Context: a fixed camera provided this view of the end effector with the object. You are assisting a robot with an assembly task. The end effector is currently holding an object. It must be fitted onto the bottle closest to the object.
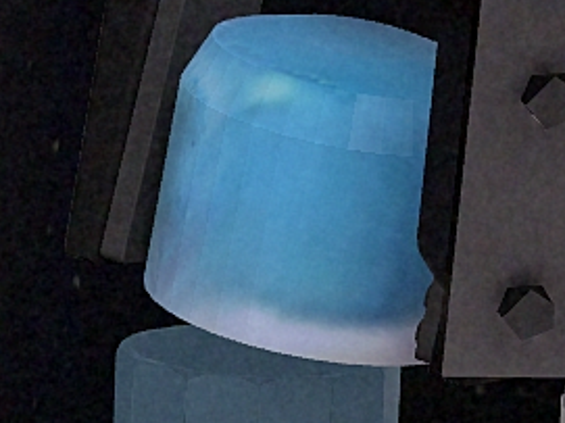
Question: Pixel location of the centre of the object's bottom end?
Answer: (309, 307)
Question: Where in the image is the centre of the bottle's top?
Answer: (259, 349)
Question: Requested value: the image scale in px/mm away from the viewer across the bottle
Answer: 1.7
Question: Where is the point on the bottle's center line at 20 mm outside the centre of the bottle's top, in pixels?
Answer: (266, 179)
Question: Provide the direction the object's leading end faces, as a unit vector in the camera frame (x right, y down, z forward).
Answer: [-0.16, 0.94, 0.29]
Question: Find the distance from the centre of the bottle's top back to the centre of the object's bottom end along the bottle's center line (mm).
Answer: 6 mm
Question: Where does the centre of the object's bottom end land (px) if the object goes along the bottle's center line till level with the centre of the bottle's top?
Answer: (307, 356)
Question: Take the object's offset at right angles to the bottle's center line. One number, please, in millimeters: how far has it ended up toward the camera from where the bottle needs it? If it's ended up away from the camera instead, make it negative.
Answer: +3 mm
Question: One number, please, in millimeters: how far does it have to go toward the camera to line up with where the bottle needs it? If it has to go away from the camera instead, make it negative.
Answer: -3 mm
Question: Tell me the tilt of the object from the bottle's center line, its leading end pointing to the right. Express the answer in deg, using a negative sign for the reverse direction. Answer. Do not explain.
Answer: -8
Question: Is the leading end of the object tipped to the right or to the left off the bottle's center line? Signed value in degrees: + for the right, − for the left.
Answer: -8
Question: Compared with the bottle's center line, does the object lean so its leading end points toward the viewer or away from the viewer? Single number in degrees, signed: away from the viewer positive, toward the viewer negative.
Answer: 7
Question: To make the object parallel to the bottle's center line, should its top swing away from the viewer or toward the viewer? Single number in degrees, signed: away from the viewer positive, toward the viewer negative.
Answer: 7
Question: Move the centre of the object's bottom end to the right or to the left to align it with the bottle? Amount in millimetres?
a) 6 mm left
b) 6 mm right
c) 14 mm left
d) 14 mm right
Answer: a
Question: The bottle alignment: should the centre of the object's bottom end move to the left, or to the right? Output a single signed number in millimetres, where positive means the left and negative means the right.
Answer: 6
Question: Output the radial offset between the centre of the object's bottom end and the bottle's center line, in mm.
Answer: 6 mm
